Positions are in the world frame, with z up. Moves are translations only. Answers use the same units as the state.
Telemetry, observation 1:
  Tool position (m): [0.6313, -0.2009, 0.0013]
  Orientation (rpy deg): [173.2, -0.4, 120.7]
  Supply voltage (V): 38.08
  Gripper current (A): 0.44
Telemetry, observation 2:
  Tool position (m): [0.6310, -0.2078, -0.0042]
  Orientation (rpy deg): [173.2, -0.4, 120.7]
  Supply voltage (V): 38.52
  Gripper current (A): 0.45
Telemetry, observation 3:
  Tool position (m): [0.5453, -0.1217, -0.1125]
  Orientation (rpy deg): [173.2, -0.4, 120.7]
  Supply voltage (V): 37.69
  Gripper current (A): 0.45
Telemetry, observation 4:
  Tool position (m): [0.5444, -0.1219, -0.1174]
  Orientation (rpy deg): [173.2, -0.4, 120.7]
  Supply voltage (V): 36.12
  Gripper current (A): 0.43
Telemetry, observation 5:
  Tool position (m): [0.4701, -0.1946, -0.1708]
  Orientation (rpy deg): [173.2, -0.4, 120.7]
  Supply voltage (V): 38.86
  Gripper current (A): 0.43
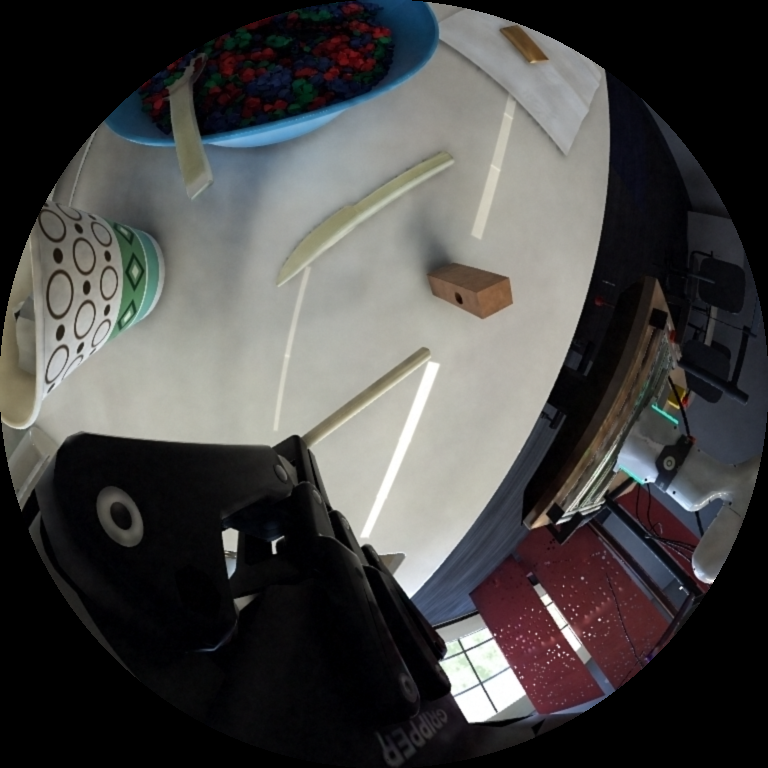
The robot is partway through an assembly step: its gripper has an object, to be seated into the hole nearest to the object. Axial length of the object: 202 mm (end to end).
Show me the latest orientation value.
[173.2, -0.4, 120.7]
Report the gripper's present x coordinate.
0.4701
